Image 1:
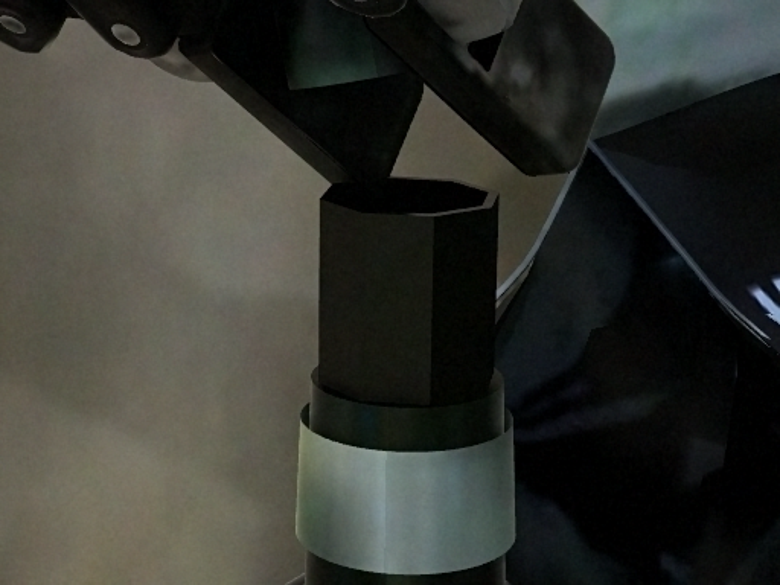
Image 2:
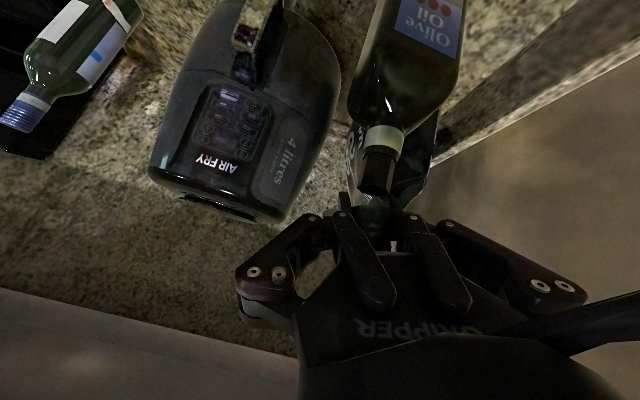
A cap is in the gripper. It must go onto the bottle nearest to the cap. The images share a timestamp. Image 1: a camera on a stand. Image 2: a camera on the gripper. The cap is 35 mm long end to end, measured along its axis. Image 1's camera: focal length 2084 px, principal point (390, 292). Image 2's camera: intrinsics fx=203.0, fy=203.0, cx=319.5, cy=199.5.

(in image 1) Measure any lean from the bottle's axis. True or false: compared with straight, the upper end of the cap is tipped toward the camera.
False
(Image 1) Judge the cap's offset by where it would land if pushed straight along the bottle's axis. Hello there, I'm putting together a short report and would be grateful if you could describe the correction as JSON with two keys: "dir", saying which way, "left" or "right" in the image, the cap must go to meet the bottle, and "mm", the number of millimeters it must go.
{"dir": "right", "mm": 2}
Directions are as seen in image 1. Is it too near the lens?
Yes
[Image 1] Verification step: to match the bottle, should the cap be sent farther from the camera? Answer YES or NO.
YES
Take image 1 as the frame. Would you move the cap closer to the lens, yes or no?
No
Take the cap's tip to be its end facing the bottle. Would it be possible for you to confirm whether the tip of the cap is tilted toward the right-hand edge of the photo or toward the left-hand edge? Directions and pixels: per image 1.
It is tilted toward the right-hand edge.
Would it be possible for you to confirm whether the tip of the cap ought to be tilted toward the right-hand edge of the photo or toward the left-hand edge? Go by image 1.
It ought to be tilted toward the left-hand edge.
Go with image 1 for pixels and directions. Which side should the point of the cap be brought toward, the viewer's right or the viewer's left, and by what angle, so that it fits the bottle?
The viewer's left, 11°
